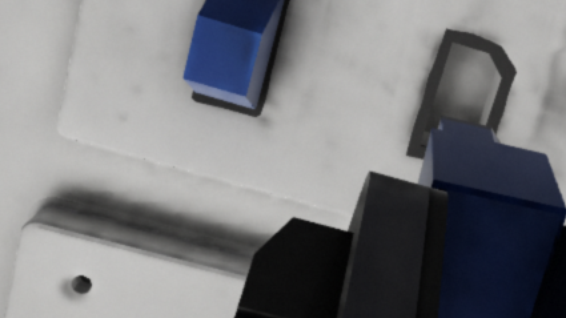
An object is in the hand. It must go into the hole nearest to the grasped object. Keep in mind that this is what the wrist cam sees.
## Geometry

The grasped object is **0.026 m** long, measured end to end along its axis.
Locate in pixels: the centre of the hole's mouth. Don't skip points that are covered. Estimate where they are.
(463, 102)
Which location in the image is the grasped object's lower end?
(460, 194)
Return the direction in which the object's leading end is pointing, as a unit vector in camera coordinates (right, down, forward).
[-0.07, -0.35, 0.93]
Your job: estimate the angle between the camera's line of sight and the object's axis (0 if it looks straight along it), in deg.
22
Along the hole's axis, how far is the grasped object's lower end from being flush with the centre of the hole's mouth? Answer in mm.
Unclear when looking along the axis: about 36 to 53 mm. A side view would settle it.
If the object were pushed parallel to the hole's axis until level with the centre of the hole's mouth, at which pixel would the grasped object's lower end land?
(449, 93)
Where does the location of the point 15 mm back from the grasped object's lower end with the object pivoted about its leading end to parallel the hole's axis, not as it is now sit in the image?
(466, 245)
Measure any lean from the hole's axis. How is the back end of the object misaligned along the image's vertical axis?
Tilted down
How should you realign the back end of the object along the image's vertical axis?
Tilt it up
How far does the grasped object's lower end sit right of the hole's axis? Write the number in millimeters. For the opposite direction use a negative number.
-2.4
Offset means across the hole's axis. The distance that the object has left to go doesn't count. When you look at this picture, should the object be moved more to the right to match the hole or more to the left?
right
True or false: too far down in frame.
False
